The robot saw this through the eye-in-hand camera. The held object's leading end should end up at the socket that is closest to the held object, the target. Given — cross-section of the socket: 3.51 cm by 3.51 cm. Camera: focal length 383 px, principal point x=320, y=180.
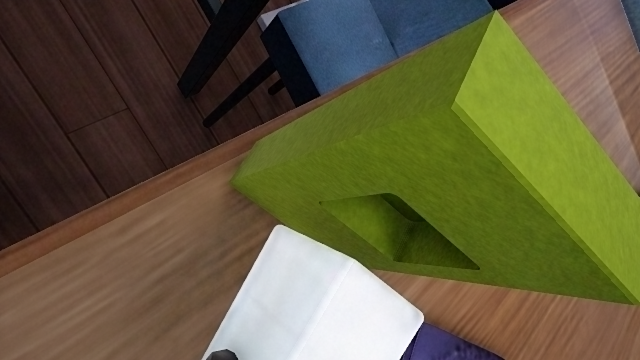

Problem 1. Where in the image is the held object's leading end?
x=349, y=266

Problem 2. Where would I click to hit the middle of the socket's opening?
x=393, y=233

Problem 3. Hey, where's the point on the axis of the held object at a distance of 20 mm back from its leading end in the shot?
x=309, y=334

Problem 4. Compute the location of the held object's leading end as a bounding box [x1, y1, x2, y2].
[275, 220, 429, 316]

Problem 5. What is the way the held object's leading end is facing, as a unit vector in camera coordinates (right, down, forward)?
[0.53, -0.81, 0.24]

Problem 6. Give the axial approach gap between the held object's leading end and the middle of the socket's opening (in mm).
14.1 mm

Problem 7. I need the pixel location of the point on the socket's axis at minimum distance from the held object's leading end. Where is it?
x=372, y=278

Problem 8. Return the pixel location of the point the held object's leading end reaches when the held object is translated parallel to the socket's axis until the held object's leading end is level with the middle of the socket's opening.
x=371, y=222

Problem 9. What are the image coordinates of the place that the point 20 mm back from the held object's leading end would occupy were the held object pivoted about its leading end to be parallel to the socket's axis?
x=314, y=337

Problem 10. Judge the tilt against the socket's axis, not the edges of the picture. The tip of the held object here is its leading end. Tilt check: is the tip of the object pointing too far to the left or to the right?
right

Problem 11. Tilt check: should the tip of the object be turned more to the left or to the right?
left

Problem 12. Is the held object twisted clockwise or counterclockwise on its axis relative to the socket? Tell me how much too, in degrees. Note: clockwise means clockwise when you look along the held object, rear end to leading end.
Clockwise, 14 degrees

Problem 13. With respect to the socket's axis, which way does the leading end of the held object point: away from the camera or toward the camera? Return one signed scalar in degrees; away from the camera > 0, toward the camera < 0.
-8
